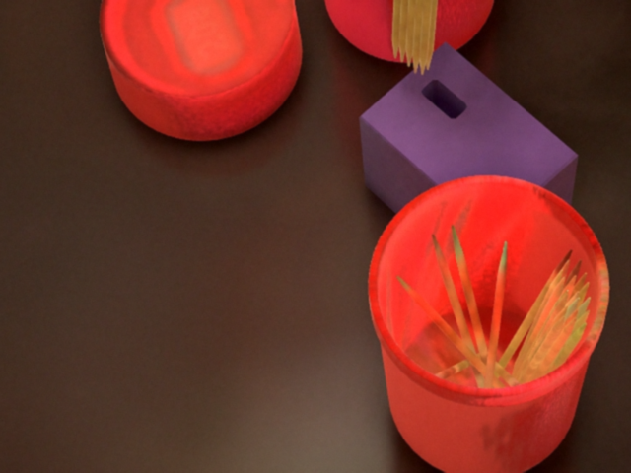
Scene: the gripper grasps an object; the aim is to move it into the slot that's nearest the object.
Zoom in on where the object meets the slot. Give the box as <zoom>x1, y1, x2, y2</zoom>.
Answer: <zoom>320, 0, 490, 170</zoom>
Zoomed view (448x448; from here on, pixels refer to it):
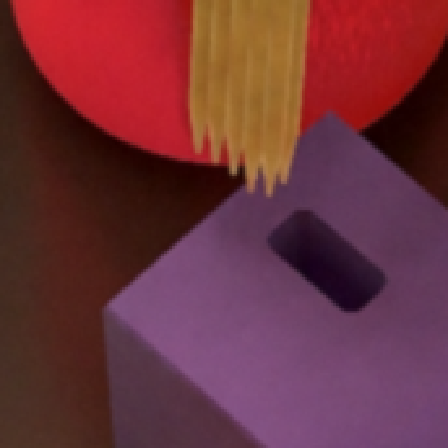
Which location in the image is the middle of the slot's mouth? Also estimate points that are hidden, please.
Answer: (327, 260)
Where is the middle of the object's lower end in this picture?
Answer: (239, 170)
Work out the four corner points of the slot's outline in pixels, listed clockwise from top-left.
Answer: (261, 240), (303, 203), (393, 280), (350, 318)
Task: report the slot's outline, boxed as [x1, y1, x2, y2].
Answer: [261, 203, 393, 318]
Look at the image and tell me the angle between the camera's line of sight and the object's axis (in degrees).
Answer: 32.4
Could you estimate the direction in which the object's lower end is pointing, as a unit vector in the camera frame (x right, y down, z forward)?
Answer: [0.01, 0.46, 0.89]
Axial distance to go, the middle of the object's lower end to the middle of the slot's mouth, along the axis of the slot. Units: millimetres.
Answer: 9.7 mm
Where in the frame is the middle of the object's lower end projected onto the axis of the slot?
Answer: (327, 208)
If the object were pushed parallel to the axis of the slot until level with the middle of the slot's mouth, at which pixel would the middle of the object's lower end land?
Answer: (241, 223)
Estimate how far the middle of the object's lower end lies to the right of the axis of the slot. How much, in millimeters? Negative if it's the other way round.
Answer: -7.7
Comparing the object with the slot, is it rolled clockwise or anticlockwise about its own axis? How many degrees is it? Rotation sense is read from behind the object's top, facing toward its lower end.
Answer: 5.8° anticlockwise
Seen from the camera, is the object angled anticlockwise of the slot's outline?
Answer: Yes
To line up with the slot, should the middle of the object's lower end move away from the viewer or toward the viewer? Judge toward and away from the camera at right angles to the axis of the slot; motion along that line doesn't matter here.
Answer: Toward
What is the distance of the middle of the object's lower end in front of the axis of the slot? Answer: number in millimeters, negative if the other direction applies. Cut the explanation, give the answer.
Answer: -4.0
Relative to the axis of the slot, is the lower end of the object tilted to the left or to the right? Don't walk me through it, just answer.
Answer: Left
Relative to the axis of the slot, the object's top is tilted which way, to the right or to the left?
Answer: Right
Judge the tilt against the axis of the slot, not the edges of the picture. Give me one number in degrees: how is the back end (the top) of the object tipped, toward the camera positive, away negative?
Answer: -2.7°
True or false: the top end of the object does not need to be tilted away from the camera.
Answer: True
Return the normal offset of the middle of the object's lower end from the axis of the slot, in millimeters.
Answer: 8.7
